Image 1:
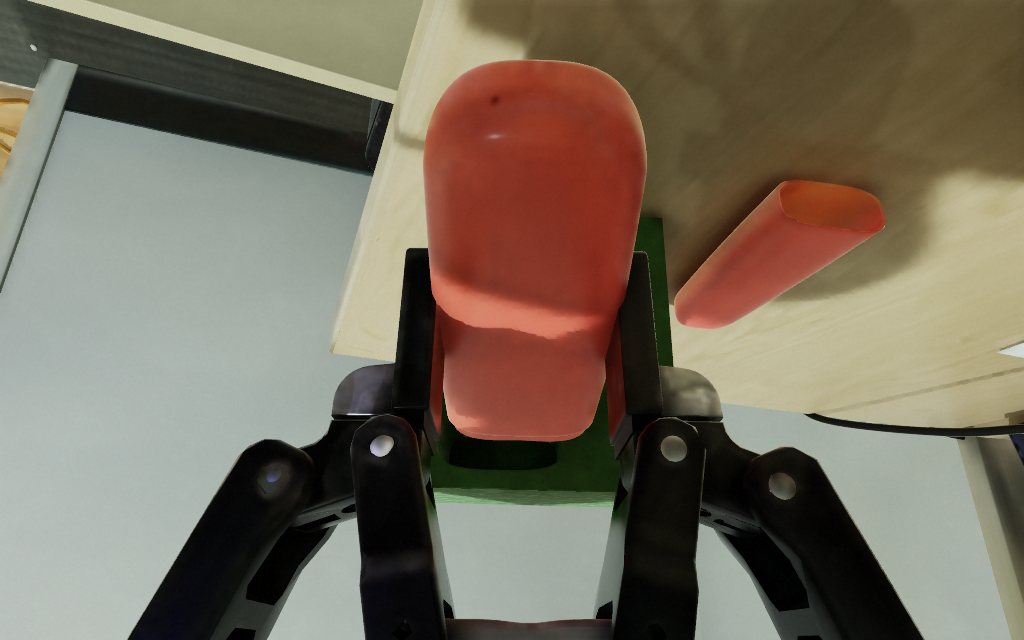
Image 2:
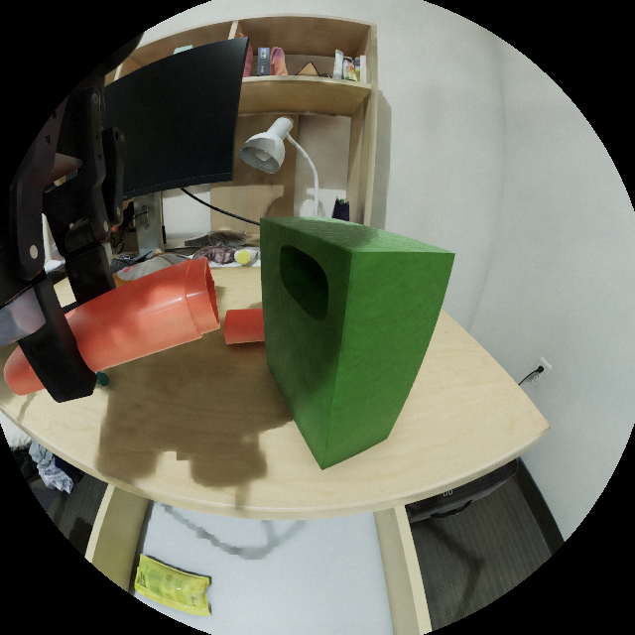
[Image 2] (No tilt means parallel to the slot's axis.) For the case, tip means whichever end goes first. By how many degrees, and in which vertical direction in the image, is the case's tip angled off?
8° up
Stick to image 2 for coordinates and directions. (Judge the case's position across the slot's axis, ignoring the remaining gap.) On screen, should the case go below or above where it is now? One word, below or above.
below
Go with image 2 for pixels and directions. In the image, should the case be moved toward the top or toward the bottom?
Bottom
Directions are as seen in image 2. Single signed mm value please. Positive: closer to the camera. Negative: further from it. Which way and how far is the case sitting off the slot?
-7.1
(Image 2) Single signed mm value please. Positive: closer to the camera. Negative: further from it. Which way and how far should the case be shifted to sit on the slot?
7.1
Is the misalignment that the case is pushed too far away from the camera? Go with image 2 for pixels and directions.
Yes
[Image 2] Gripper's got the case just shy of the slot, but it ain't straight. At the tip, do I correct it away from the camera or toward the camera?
Away
